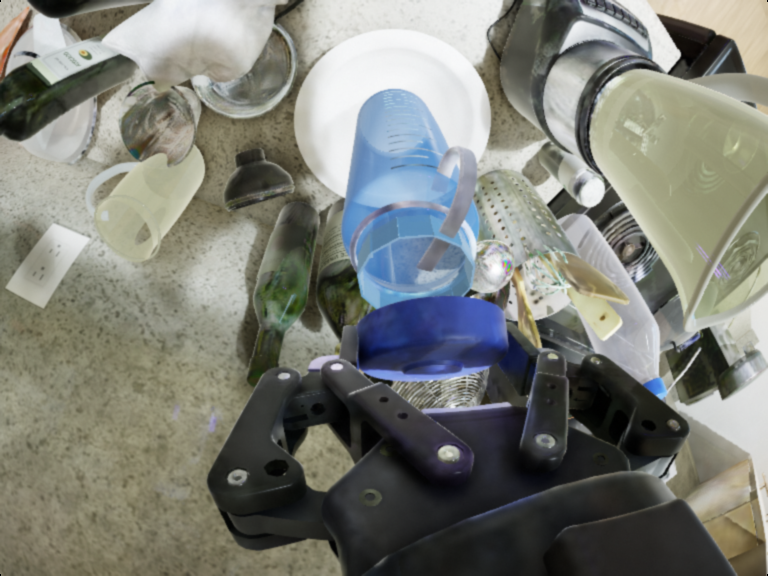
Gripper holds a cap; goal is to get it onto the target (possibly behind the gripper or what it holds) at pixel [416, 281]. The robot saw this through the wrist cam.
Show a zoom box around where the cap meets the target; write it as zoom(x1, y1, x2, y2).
zoom(330, 170, 570, 410)
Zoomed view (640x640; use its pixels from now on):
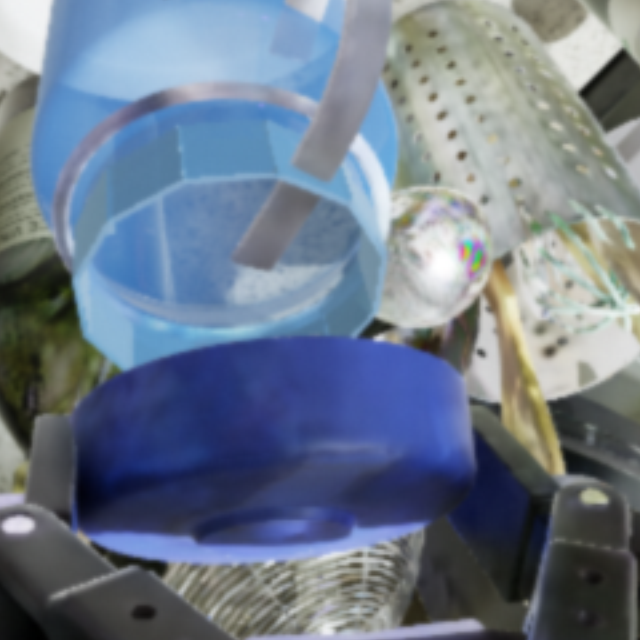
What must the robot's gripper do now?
Swing the cap's tail end 3° to the right and 14° toward the viewer, pivoting on its leading end. Shift the cap 4.1 mm to the left and 1.0 mm away from the viewer. Then push it straight on.
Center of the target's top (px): [231, 297]
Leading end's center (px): [270, 417]
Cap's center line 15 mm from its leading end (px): [276, 496]
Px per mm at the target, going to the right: 4.8
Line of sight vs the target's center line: 47°
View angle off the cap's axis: 69°
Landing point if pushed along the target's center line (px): [250, 291]
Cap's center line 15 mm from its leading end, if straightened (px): [280, 487]
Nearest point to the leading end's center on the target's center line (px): [248, 424]
